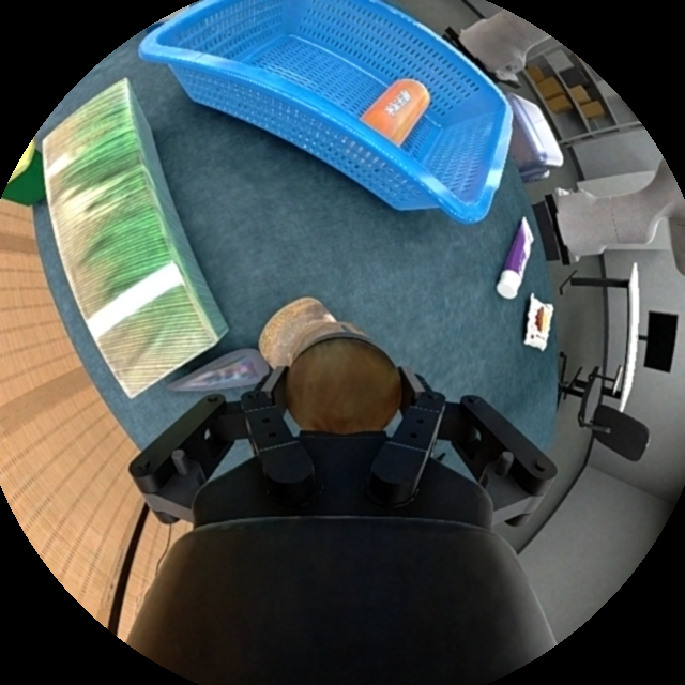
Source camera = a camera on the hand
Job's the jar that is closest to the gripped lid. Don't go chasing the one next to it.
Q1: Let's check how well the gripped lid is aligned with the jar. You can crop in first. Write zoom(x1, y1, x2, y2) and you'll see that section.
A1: zoom(240, 260, 440, 460)
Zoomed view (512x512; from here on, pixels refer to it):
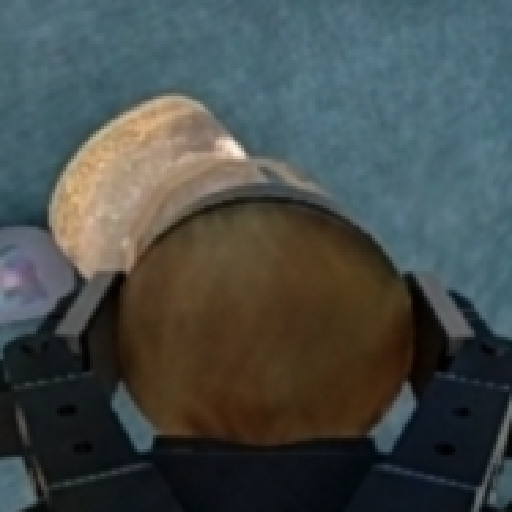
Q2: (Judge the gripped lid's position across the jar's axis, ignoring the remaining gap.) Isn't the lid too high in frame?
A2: No
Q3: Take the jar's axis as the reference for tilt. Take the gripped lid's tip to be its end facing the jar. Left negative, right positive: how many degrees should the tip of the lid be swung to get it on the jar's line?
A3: -20°
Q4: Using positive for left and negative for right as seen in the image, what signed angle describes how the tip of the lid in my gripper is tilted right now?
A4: -20°
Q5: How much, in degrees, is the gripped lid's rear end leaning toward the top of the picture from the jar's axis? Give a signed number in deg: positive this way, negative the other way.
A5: -4
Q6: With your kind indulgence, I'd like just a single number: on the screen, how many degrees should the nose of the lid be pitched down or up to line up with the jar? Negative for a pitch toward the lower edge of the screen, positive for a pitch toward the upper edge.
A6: -4°
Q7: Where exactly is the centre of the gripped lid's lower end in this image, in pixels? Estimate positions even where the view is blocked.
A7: (264, 319)
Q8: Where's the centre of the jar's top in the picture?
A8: (247, 274)
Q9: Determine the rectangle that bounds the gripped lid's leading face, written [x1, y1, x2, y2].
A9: [128, 182, 401, 435]
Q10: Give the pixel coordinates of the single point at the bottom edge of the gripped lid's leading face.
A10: (264, 436)
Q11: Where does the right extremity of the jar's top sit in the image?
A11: (350, 264)
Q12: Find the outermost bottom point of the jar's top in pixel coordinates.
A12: (247, 380)
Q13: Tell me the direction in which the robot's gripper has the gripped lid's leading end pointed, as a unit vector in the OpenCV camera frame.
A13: [0.01, -0.21, 0.98]
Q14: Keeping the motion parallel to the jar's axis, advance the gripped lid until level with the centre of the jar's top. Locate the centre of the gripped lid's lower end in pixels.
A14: (246, 303)
